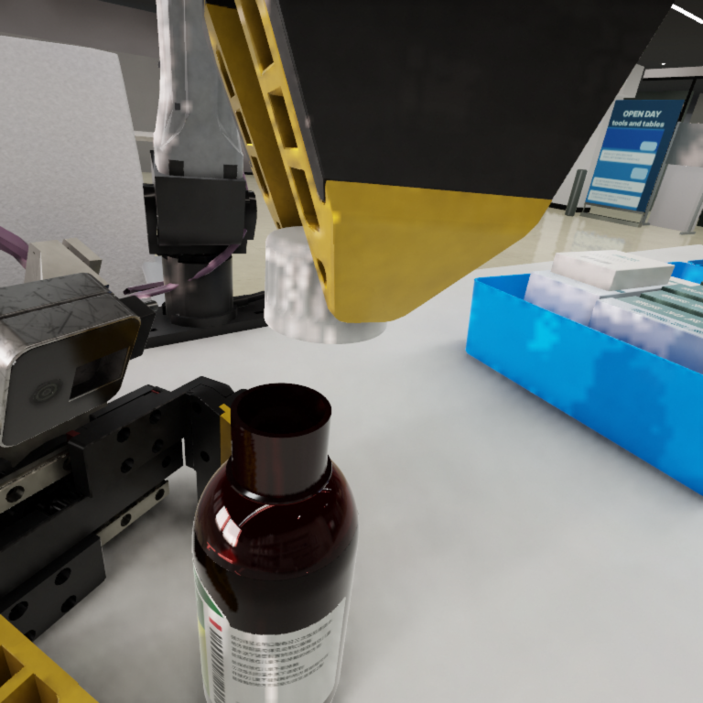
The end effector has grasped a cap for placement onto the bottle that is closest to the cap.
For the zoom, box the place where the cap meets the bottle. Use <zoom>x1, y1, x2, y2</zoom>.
<zoom>170, 250, 500, 580</zoom>
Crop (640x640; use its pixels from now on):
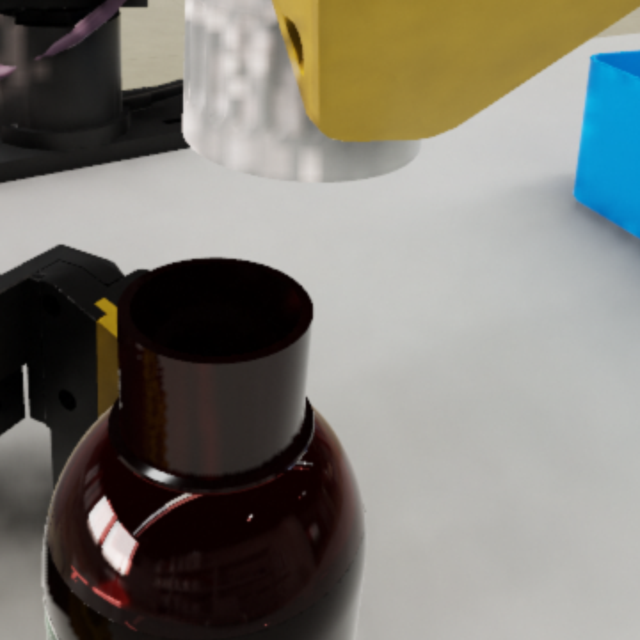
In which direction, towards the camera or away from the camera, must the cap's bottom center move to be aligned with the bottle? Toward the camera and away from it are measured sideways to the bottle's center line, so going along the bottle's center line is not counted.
towards
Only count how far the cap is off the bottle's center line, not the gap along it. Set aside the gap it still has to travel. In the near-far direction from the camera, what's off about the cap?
It's too far from the camera.
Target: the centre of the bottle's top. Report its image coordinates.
(216, 305)
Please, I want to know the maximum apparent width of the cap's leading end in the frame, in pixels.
237
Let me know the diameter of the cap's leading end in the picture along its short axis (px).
86
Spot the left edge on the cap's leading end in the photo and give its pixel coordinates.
(183, 128)
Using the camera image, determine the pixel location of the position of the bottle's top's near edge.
(209, 364)
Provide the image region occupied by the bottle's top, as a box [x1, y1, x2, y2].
[116, 257, 313, 363]
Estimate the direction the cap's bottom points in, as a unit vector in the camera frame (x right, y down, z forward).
[-0.08, 0.90, 0.42]
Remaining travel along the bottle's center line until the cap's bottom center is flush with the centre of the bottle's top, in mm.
23.5 mm
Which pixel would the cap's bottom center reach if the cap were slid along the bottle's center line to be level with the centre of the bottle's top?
(291, 293)
